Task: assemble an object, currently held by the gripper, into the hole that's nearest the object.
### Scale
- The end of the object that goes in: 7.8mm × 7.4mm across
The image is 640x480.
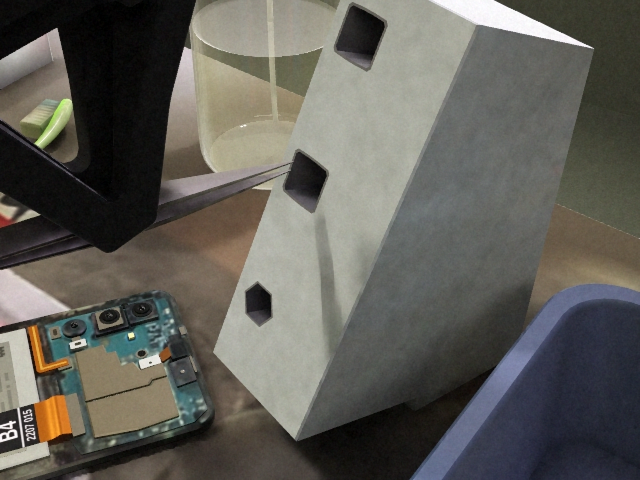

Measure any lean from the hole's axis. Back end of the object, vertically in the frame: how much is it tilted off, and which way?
11.7°, down
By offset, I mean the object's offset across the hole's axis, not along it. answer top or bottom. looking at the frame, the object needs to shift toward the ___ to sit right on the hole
bottom
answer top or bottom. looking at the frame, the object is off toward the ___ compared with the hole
top
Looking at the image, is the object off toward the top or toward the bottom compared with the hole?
It's off toward the top of the image.
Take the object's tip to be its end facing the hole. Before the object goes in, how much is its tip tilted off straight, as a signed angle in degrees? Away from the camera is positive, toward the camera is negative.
-6.2°
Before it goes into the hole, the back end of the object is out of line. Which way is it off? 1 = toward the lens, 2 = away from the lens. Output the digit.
2
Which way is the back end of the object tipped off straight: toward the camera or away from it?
The back end is tipped away from the camera.
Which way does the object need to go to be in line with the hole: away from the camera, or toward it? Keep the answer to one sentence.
It needs to go away from the camera.
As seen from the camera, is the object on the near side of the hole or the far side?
near
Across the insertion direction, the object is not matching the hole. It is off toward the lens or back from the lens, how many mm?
Toward the lens, 2.1 mm.
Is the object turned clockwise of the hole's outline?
Yes.
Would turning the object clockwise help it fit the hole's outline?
No.
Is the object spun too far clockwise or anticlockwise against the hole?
clockwise
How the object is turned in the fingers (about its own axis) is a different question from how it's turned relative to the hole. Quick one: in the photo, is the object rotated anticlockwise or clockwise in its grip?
It's rotated clockwise in its grip.
